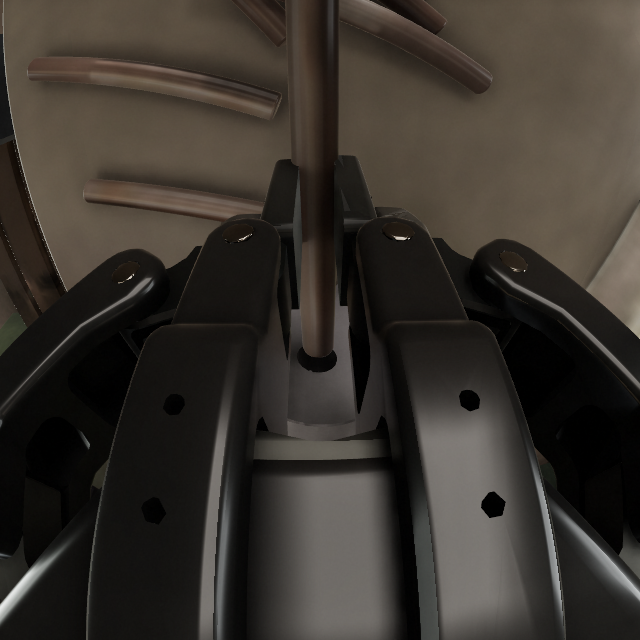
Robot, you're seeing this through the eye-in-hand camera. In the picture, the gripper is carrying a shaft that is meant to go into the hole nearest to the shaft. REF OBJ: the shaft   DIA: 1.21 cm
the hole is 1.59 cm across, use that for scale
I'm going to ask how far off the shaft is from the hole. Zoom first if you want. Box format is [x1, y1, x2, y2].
[220, 230, 380, 390]
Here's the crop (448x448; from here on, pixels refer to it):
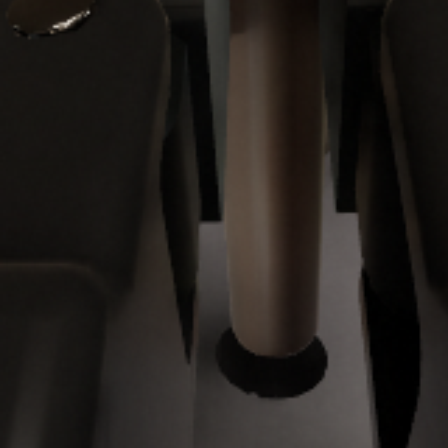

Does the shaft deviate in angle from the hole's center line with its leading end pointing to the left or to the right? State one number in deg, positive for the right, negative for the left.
7

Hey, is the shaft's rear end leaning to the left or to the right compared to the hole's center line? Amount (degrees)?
7 deg left

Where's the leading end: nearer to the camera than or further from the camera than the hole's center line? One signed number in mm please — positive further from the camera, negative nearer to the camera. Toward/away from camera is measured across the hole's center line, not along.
1.6

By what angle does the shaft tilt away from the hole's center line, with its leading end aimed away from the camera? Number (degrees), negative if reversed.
4

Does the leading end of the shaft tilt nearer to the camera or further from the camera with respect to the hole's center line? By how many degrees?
4 deg further
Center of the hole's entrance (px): (272,355)
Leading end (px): (275,327)
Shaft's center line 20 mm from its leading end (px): (273,220)
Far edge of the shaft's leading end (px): (280,295)
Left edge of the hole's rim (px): (215,346)
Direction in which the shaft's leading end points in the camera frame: [0.01, 0.72, 0.69]
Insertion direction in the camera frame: [-0.11, 0.75, 0.65]

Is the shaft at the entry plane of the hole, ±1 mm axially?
No
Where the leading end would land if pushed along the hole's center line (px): (272,347)
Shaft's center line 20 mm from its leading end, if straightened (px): (292,215)
